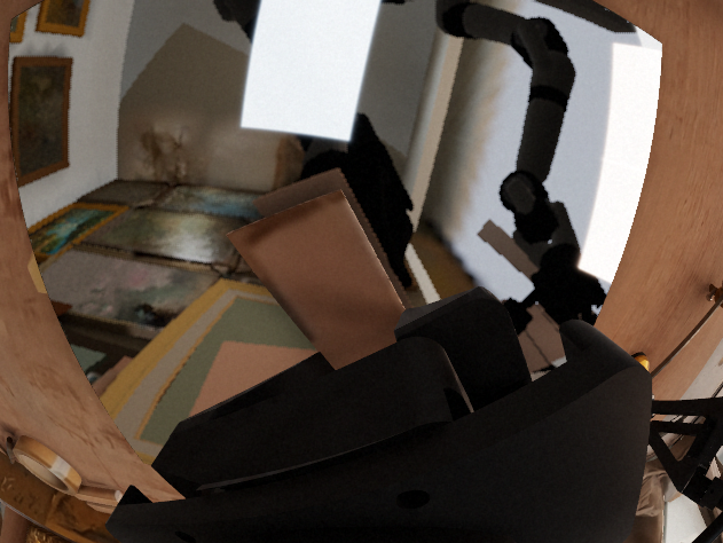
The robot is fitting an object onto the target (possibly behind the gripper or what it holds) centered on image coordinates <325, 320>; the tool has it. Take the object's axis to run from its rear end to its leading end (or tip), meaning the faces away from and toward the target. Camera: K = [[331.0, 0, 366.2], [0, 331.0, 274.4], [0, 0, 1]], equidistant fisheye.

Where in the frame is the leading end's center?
[359, 330]
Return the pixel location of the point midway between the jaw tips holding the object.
[371, 343]
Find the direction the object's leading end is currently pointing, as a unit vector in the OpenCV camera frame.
[-0.09, -0.43, 0.90]
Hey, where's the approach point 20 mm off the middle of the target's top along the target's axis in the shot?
[325, 347]
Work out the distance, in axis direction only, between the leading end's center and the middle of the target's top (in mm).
22 mm
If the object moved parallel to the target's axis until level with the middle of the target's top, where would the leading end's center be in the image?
[355, 301]
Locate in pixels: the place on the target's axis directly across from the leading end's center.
[325, 350]
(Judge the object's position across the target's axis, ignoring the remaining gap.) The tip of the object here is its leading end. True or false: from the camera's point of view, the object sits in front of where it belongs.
True
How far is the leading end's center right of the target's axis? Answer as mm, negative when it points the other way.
15
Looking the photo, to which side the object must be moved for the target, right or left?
Left
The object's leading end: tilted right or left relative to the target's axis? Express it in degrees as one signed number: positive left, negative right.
0
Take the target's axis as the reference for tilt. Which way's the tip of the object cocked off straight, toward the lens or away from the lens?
Away
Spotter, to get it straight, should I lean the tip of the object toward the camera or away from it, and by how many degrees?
Toward the camera, 3°
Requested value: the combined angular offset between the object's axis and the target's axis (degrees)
3 degrees
